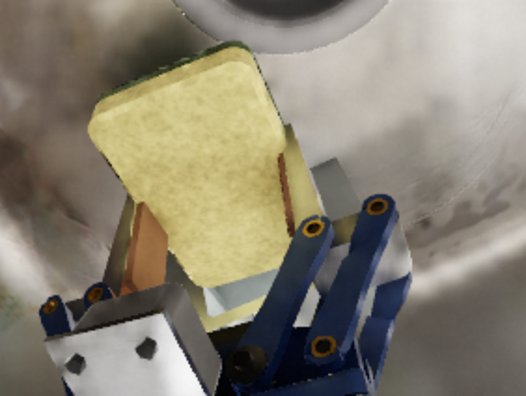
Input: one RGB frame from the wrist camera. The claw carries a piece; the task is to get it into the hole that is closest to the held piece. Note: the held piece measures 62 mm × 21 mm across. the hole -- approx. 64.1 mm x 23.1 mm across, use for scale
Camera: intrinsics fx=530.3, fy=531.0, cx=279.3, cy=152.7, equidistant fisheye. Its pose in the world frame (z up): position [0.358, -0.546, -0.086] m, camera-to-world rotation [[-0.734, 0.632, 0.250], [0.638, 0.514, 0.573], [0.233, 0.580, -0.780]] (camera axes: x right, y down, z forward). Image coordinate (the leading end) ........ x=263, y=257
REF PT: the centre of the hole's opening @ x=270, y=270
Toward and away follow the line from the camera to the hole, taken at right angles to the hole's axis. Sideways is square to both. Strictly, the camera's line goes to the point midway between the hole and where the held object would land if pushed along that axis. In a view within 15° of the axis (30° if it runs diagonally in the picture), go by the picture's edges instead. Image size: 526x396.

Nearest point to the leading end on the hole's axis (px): x=268, y=266

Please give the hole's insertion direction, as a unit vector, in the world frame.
[0.36, 0.93, 0.00]
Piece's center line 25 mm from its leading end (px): x=241, y=219
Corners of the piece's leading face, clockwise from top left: x=205, y=258, x=320, y=222, x=327, y=254, x=205, y=291

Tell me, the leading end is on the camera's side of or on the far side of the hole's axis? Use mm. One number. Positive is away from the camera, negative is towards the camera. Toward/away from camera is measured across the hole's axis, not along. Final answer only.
6

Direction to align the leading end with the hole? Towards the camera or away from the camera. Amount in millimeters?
6 mm towards

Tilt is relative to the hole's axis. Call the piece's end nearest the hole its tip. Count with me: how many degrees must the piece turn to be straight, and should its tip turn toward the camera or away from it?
4 degrees, away from the camera.

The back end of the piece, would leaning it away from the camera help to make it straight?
No

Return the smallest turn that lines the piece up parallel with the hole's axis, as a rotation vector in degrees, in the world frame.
[-3, 1, 0]

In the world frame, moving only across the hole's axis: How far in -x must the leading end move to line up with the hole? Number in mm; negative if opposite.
1

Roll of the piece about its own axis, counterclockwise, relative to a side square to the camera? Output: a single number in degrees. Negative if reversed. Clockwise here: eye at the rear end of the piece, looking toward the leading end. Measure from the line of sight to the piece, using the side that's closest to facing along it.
-18

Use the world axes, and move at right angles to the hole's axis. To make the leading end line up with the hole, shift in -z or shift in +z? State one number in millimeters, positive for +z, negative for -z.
6
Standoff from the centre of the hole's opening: 3 mm
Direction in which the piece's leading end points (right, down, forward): [0.34, 0.74, 0.57]

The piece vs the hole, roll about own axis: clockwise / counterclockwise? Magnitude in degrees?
8° clockwise

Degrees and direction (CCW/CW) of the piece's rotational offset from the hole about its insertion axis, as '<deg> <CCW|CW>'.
8 CW
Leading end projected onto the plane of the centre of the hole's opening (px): x=266, y=261
